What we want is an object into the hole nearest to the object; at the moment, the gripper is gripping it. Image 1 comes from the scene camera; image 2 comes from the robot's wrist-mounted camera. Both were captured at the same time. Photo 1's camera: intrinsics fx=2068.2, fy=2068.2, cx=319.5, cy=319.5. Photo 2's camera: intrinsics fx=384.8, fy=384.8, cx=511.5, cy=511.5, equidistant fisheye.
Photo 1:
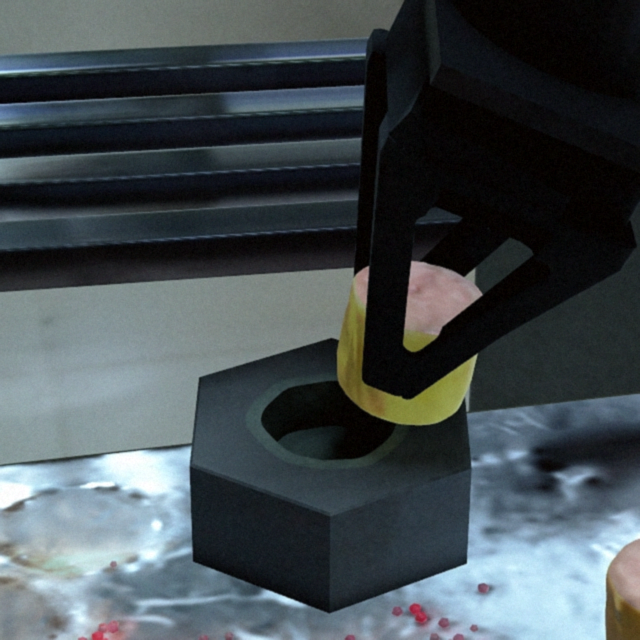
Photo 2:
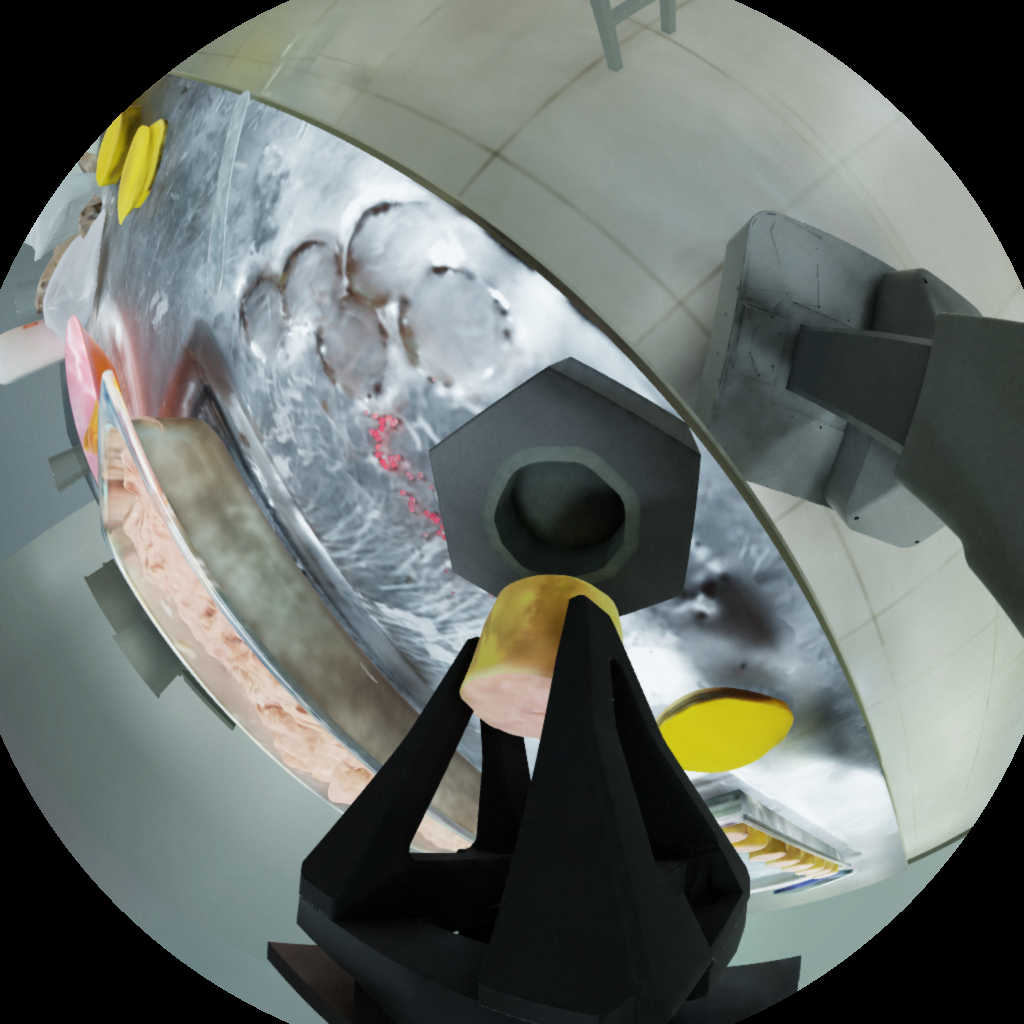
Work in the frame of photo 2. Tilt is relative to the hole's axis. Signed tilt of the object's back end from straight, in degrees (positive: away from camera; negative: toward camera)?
+5.7°
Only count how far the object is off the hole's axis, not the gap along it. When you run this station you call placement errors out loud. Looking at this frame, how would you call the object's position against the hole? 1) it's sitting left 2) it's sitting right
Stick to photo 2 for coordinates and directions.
2
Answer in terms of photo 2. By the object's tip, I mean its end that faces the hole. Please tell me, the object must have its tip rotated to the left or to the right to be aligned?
To the right.
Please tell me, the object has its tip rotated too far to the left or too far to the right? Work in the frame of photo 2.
Too far to the left.
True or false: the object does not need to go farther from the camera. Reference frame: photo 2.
True
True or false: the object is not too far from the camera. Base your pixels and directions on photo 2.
False
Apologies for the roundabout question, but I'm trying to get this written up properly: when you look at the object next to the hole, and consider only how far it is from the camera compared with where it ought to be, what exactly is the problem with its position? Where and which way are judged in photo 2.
It's too far from the camera
